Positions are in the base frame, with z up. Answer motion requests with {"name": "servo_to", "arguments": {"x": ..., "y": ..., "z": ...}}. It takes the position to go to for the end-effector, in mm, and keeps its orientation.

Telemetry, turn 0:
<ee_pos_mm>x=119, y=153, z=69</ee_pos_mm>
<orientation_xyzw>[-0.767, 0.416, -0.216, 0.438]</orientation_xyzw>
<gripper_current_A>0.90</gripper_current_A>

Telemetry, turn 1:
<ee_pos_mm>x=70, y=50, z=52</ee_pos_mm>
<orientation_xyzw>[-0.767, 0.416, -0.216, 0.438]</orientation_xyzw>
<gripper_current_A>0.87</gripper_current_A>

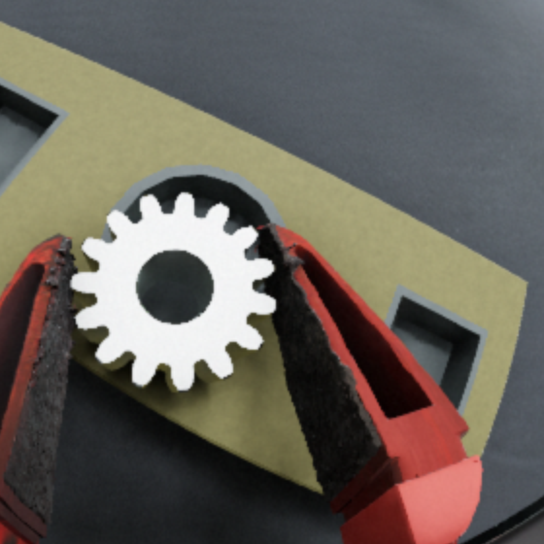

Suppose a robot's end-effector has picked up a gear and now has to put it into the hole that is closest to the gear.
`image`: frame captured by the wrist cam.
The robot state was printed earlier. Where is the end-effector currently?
x=70, y=50, z=52
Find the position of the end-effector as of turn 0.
x=119, y=153, z=69
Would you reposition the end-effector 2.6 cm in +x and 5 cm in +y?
{"name": "servo_to", "arguments": {"x": 96, "y": 100, "z": 52}}
